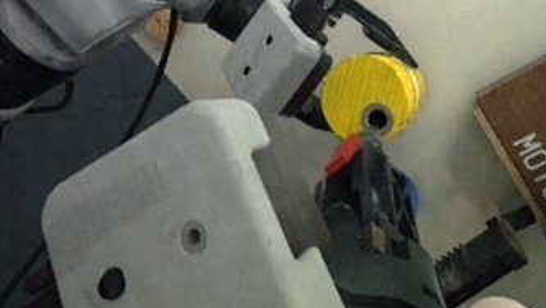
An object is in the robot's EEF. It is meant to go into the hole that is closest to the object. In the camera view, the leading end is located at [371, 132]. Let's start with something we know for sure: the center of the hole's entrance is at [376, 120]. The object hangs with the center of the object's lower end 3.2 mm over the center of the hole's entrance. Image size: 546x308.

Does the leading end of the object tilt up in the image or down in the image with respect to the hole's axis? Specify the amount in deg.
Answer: Hard to tell from this view: probably between 30° up and 17° down. A closer look or another angle would help.

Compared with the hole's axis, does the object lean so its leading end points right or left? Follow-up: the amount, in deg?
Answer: Hard to tell from this view: somewhere between 17° left and 32° right. A closer look or another angle would help.

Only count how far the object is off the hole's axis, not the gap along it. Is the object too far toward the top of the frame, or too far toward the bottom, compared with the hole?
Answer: Too far toward the bottom

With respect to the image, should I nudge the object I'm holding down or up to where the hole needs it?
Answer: up

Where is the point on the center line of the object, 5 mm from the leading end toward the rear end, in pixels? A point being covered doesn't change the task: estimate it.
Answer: [370, 135]

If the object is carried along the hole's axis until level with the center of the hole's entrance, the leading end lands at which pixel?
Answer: [372, 131]

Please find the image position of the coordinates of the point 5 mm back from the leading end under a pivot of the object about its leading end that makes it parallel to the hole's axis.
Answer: [369, 134]
